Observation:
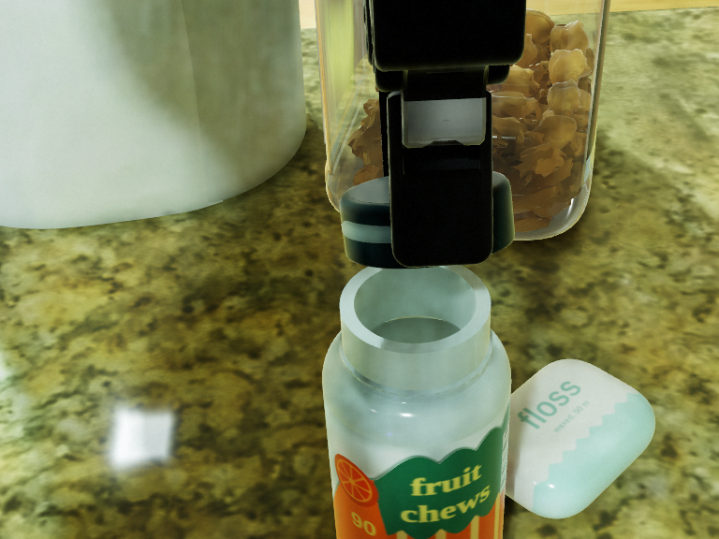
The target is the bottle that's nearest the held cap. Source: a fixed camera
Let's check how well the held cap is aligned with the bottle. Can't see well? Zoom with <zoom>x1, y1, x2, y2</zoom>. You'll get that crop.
<zoom>250, 60, 610, 420</zoom>
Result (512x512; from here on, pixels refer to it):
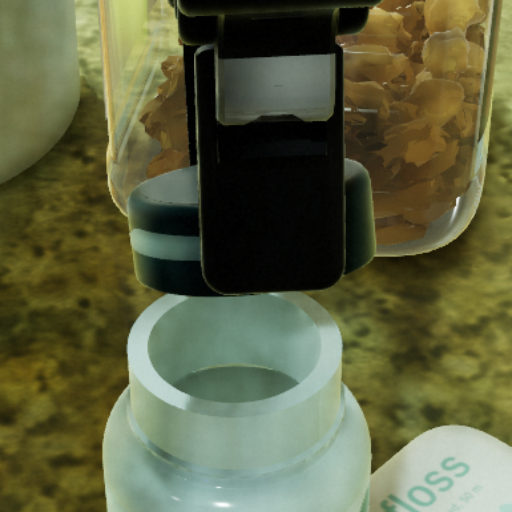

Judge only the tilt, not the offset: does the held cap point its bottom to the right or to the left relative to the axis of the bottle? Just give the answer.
Right

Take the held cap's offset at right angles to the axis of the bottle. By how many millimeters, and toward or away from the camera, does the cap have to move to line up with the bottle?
2.9 mm away from the camera.

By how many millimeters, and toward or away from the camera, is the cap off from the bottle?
2.9 mm toward the camera.

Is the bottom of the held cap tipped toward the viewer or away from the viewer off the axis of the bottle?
Toward

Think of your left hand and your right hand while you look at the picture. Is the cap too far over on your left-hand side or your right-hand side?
It's too far over on the right-hand side.

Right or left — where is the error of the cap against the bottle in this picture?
Right
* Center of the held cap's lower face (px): [255, 262]
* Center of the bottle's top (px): [234, 343]
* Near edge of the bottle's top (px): [234, 418]
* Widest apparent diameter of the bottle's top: 214 px
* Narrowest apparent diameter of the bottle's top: 140 px
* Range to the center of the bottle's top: 27.1 cm
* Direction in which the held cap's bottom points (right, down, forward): [0.12, 0.95, 0.27]
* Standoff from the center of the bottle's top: 20.5 mm
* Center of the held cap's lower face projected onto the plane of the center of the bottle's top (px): [255, 353]
